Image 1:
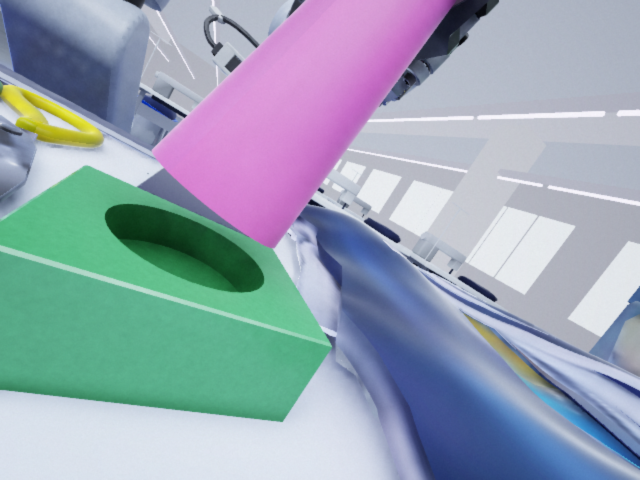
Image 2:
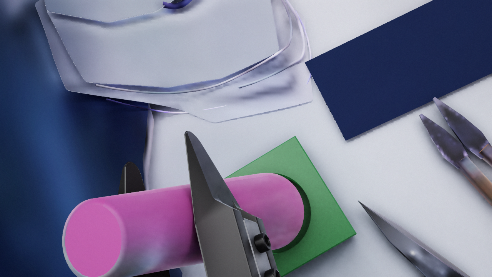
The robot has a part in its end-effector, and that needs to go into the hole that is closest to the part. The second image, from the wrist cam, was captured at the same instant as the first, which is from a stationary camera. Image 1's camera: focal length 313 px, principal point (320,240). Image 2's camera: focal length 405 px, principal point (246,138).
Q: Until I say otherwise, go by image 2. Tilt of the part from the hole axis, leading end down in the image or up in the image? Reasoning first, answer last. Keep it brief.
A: Leading end at (266,210)
50 mm back along its center line: (228,217)
If it were straight, that would be at (247,202)
The difference has a component of 15.3 px down in the image
At about 2.51 px/mm, that's 15.3 / 2.51 = 6.1 mm
Its back end leans asin(6.1 / 50) = 7° that way, so its leading end points up in the image
Final answer: Up
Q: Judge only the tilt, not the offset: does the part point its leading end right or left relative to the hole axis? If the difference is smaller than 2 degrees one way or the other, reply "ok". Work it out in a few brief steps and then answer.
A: Leading end at (266,210)
50 mm back along its center line: (228,217)
If it were straight, that would be at (247,202)
The difference has a component of 19.5 px left
At about 2.42 px/mm, that's 19.5 / 2.42 = 8.1 mm
Its back end leans asin(8.1 / 50) = 9° that way, so its leading end points right
Final answer: Right
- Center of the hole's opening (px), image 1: (194,245)
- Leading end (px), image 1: (219,201)
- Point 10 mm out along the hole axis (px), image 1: (211,214)
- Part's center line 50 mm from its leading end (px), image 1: (339,60)
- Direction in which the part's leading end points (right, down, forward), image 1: [-0.65, 0.76, 0.01]
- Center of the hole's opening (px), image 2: (270,212)
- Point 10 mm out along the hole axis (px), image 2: (267,211)
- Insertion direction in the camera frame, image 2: [0.21, 0.24, 0.95]
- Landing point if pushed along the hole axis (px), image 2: (270,212)
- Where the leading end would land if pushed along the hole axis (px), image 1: (194,245)
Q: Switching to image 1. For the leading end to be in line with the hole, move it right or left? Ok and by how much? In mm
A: Left, 0.1 mm
